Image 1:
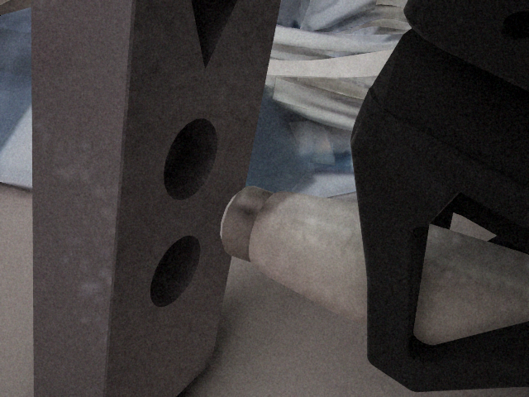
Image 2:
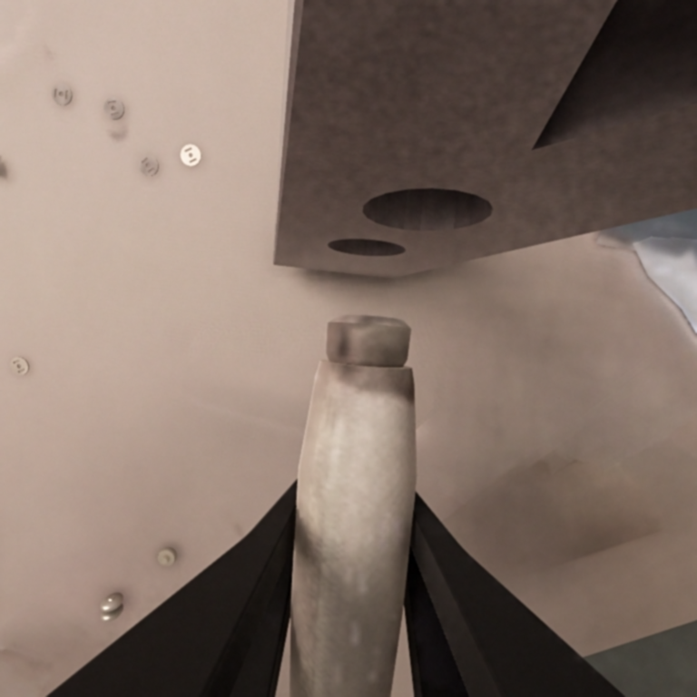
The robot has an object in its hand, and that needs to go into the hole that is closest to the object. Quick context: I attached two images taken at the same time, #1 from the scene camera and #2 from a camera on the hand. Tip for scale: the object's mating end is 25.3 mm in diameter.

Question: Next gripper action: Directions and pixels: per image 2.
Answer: Tilt the object's tail end 6° further from the camera, pivoting on its leading end. Shift the object 11.3 mm to the right and 5.3 mm nearer to the camera. Then push it straight in.
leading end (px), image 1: (237, 218)
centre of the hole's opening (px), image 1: (192, 160)
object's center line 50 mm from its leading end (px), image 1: (394, 273)
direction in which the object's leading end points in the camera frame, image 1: [-0.86, -0.27, 0.44]
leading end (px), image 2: (369, 318)
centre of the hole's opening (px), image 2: (424, 213)
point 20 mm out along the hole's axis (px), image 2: (416, 299)
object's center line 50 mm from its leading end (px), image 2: (354, 504)
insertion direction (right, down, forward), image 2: [0.08, -0.99, -0.12]
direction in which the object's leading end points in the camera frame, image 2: [0.08, -1.00, -0.02]
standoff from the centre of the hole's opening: 25.5 mm
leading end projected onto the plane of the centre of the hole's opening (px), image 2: (377, 219)
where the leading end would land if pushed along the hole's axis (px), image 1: (173, 190)
